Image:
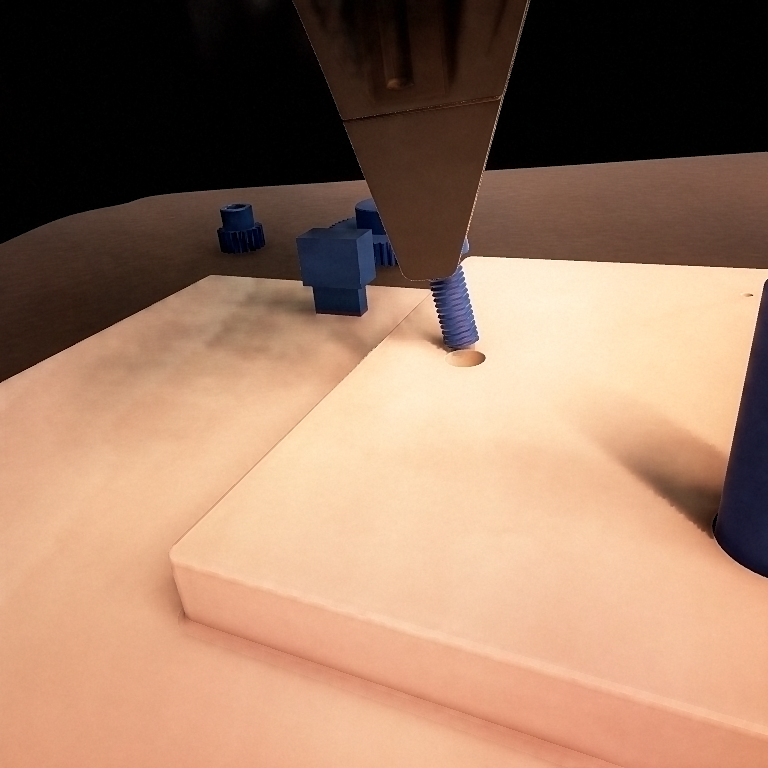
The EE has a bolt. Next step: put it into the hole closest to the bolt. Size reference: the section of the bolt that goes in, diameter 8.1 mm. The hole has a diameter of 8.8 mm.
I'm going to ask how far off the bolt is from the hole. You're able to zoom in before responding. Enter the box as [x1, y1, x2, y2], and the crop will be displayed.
[410, 270, 540, 400]
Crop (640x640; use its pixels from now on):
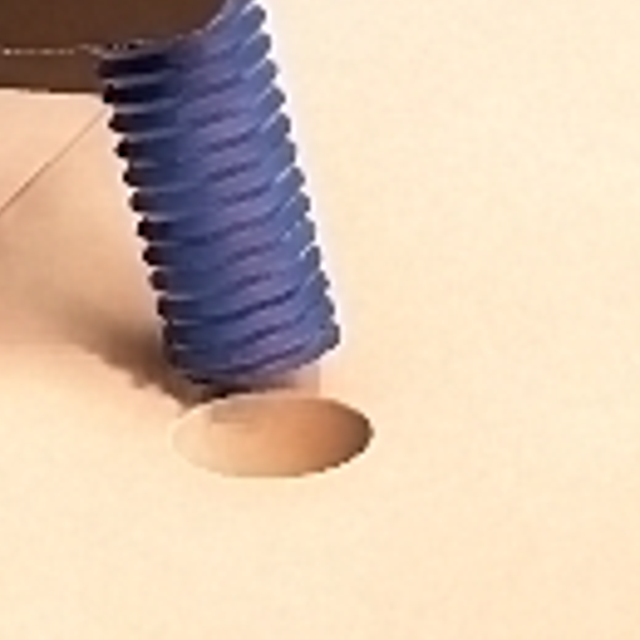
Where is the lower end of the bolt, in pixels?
[256, 352]
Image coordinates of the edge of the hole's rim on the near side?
[272, 476]
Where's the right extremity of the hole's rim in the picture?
[371, 428]
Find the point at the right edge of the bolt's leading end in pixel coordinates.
[342, 332]
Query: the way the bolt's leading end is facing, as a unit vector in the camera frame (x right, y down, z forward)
[0.27, 0.89, 0.36]
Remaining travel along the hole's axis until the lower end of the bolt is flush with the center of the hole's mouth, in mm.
1.8 mm
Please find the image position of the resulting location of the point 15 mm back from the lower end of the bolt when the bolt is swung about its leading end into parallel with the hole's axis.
[247, 46]
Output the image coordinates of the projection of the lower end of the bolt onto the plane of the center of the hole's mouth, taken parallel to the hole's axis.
[257, 386]
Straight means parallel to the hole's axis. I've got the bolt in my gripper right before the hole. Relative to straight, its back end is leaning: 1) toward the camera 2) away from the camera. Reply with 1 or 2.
2
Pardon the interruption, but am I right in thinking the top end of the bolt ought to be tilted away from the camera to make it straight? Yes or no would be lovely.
No
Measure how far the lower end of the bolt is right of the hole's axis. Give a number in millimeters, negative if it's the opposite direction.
-0.6
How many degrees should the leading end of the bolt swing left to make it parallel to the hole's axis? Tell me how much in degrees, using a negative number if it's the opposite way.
11
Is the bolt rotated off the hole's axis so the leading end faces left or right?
Right
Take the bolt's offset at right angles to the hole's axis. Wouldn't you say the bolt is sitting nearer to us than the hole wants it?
No
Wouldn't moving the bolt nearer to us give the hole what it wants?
Yes
